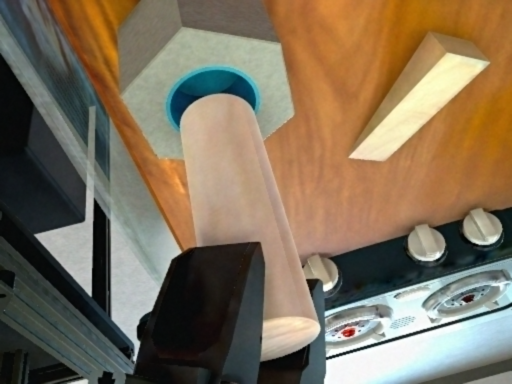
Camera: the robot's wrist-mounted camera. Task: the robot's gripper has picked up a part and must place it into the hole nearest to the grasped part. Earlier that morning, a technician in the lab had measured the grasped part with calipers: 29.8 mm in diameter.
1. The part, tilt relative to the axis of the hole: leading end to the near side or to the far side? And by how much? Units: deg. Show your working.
Leading end at (217, 123)
50 mm back along its center line: (241, 227)
If it were straight, that would be at (242, 226)
The difference has a component of 0.4 px to the far side
At about 1.74 px/mm, that's 0.4 / 1.74 = 0.2 mm
Its rear end leans asin(0.2 / 50) = 0° that way
=> 0°
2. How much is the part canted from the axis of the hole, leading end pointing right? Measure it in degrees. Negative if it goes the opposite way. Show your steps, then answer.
Leading end at (217, 123)
50 mm back along its center line: (241, 227)
If it were straight, that would be at (242, 226)
The difference has a component of 0.9 px left
At about 3.1 px/mm, that's 0.9 / 3.1 = 0.3 mm
Its rear end leans asin(0.3 / 50) = 0° that way
=> 0
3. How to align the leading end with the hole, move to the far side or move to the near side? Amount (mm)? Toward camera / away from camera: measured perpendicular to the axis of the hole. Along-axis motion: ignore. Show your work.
Leading end at (217, 123), hole at (213, 106)
Gap along the axis ≈ 5.8 mm
Pushed straight in, it lands at (215, 114)
Its miss has a component of 7.7 px to the far side
Scale that way ≈ 1.95 px/mm
Offset = 7.7 / 1.95 = 3.9 mm
=> 3.9 mm to the near side
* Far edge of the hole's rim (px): (221, 137)
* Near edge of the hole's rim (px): (205, 71)
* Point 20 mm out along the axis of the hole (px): (222, 141)
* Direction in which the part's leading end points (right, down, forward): [-0.20, -0.76, 0.61]
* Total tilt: 0°
